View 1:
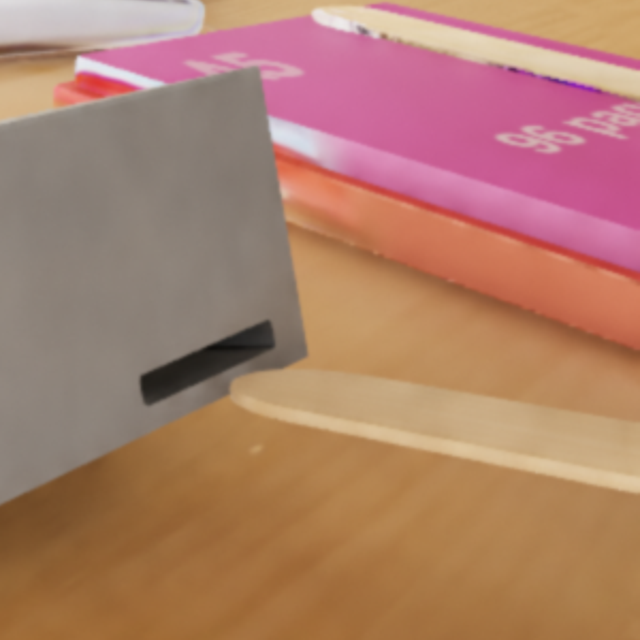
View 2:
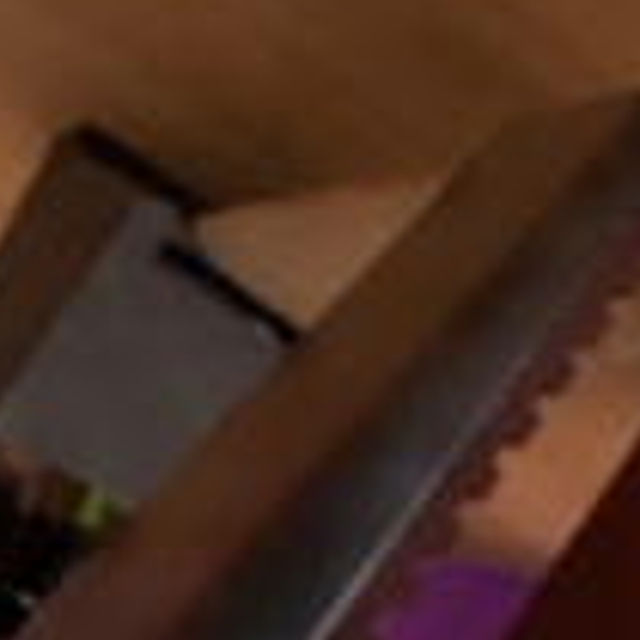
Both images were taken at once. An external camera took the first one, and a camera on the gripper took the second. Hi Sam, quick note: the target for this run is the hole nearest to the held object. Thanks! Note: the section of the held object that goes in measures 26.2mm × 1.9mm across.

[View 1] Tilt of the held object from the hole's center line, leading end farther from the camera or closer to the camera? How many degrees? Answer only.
11° closer

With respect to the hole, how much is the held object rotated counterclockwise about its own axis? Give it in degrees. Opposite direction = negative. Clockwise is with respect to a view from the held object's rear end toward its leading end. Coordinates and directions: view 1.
-9

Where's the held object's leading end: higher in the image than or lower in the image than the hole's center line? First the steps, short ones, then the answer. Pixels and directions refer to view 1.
Leading end at (242,380), hole at (210,360)
Gap along the axis ≈ 3.0 mm
Pushed straight in, it lands at (223,380)
Its miss has a component of 19.7 px down in the image
Scale that way ≈ 7.55 px/mm
Offset = 19.7 / 7.55 = 2.6 mm
=> lower

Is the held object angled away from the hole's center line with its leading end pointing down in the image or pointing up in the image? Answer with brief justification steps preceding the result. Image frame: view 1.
Leading end at (242,380)
30 mm back along its center line: (472,423)
If it were straight, that would be at (455,381)
The difference has a component of 43.5 px down in the image
At about 8.61 px/mm, that's 43.5 / 8.61 = 5.1 mm
Its rear end leans asin(5.1 / 30) = 10° that way, so its leading end points up in the image
=> up

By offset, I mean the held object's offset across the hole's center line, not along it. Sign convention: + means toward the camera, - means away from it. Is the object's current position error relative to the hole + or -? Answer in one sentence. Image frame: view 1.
The error is -.

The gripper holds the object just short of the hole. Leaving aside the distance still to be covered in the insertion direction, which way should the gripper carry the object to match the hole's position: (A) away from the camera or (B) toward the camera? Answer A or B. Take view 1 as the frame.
B
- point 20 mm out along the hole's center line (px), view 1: (342,359)
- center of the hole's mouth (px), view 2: (229,295)
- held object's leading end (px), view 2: (238,277)
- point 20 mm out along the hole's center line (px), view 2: (275,332)
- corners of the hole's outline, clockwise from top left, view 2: (165,238), (304,327), (289,349), (150,261)
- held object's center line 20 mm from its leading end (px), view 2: (286,276)
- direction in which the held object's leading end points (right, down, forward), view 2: [-0.42, 0.09, 0.90]
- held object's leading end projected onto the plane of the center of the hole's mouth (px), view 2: (232,272)

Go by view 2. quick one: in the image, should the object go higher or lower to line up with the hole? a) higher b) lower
b

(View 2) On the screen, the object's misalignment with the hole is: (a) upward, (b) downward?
(a) upward

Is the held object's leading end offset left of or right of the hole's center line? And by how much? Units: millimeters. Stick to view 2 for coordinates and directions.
0.5 mm right
